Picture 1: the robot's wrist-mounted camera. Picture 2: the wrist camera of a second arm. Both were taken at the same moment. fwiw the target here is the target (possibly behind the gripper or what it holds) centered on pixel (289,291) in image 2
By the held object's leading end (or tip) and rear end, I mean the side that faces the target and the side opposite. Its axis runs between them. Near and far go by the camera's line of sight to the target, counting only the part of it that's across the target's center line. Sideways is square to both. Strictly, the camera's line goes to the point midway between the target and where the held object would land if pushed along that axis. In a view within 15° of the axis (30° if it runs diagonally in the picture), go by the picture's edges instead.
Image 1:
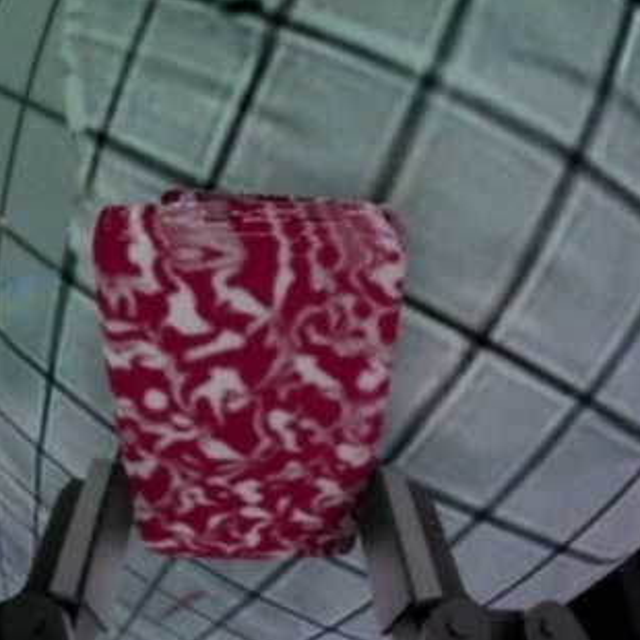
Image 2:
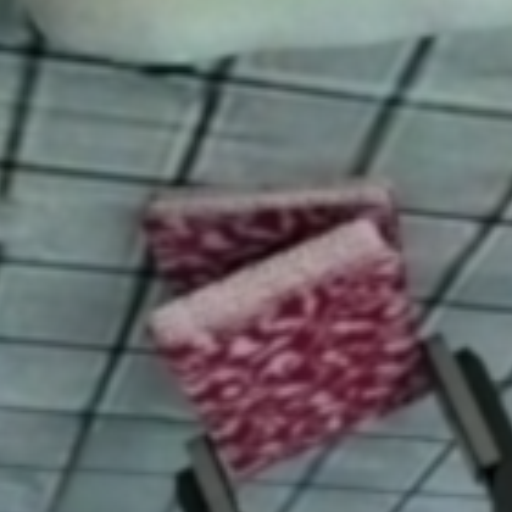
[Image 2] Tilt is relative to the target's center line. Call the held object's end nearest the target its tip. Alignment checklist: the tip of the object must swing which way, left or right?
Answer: right
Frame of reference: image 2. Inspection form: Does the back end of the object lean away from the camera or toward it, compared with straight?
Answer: The back end leans 4° toward the camera.
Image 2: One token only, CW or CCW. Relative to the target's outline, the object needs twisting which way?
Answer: CW
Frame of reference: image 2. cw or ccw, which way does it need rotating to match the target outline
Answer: cw
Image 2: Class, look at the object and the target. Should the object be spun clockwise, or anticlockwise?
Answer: clockwise
